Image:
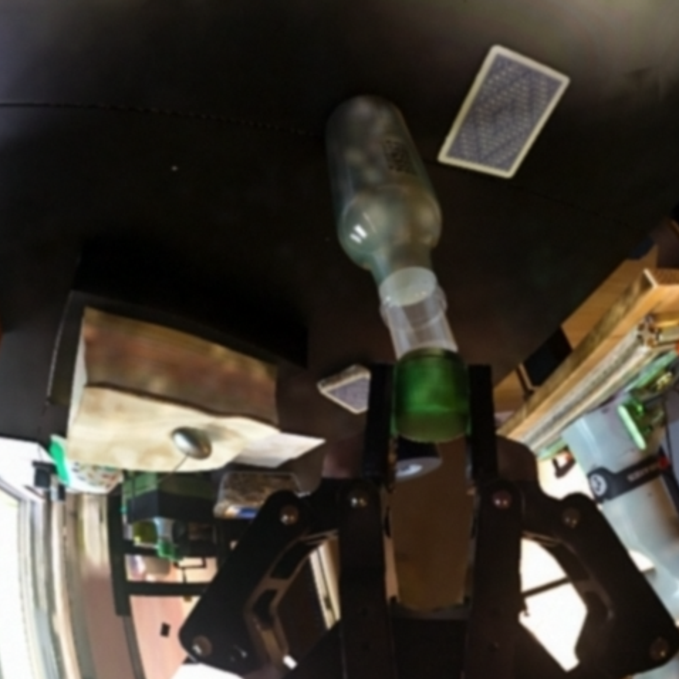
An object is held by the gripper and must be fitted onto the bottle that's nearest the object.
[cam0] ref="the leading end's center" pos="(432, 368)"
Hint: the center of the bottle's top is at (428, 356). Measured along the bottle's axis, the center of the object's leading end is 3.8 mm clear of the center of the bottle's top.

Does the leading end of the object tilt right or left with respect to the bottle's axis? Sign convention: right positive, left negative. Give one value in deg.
+15
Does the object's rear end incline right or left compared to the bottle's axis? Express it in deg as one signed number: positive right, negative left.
-15
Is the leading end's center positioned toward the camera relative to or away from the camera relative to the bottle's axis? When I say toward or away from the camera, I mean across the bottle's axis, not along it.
away
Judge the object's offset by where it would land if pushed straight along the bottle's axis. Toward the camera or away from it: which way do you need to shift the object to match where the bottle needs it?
Toward
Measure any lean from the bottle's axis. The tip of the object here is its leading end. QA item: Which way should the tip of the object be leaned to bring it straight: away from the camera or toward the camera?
The tip should be leaned 10° toward the camera.
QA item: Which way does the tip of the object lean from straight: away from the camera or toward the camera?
The tip leans 10° away from the camera.
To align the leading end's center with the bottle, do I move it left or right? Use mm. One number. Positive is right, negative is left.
-0.1
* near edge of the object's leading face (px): (427, 346)
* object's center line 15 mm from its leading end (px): (431, 406)
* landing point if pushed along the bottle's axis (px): (429, 359)
